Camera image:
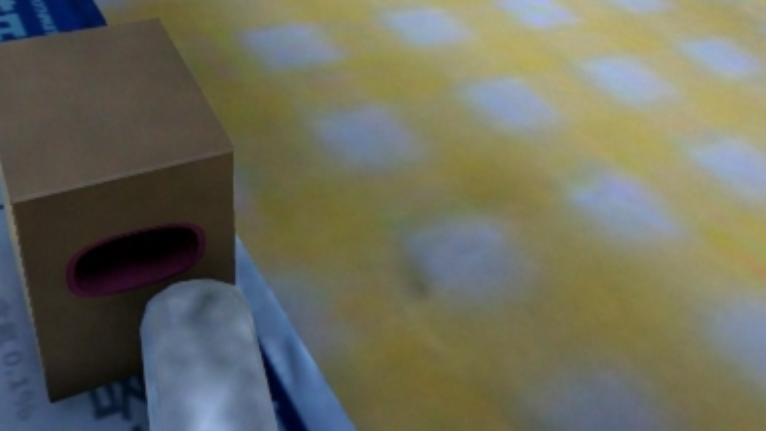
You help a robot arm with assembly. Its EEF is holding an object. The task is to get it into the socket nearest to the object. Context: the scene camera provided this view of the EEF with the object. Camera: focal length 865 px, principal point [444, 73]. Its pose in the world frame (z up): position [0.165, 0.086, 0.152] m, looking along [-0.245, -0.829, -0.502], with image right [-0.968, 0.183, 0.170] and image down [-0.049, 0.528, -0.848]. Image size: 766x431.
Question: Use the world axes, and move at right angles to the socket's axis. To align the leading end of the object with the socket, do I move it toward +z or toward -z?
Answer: +z
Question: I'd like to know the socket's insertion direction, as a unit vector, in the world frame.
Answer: [0.34, -0.94, 0.00]
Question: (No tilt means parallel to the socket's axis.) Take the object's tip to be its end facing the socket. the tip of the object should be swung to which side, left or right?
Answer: left
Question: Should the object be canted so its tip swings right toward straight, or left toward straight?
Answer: Left
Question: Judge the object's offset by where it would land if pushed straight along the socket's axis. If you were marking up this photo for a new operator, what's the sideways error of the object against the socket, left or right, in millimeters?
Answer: Right, 5.0 mm
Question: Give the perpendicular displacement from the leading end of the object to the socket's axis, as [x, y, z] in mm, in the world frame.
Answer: [6.2, 2.3, 5.1]
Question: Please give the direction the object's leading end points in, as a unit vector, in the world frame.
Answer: [0.16, -0.98, 0.14]
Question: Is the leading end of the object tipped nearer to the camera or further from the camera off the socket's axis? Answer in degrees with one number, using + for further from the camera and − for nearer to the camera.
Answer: -5
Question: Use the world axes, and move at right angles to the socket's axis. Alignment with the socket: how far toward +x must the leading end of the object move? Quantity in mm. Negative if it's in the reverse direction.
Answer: 6.2
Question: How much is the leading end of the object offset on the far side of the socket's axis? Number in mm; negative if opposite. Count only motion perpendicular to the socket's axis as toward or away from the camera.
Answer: 6.6
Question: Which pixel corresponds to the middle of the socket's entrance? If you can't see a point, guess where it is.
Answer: [138, 259]
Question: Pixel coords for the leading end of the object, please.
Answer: [191, 284]
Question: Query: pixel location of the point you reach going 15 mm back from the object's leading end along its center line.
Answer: [204, 381]
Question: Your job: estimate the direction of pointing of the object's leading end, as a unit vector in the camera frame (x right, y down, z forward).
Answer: [-0.31, -0.64, 0.70]
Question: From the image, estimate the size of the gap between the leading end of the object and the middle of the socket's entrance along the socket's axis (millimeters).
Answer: 1.9 mm
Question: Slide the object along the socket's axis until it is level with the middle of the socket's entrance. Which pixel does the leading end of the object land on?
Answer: [187, 274]
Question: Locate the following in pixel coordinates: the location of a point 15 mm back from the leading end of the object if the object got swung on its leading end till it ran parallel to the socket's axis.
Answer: [227, 366]
